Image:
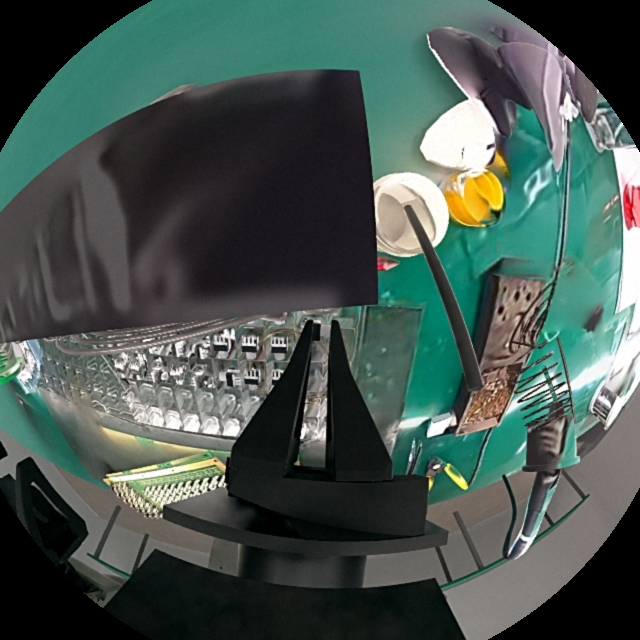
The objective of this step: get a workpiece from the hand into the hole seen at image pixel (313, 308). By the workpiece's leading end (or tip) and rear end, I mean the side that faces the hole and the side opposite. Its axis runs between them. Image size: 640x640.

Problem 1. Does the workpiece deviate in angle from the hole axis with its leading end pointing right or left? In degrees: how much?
right, 3°
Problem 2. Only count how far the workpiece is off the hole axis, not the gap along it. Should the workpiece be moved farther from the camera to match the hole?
No
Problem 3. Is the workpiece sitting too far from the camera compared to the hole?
Yes
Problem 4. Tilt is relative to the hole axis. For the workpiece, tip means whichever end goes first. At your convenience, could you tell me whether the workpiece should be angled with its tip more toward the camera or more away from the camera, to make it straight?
Toward
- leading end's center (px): (316, 328)
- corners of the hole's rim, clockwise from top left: (299, 288), (330, 290), (327, 326), (297, 325)
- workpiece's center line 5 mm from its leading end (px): (316, 330)
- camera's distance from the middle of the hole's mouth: 15.1 cm
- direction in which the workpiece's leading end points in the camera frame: [0.02, -0.17, 0.98]
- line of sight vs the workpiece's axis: 12°
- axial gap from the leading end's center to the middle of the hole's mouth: 12.2 mm
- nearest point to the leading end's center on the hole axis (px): (314, 314)
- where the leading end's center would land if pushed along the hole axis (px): (315, 321)
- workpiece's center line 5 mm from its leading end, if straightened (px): (316, 331)
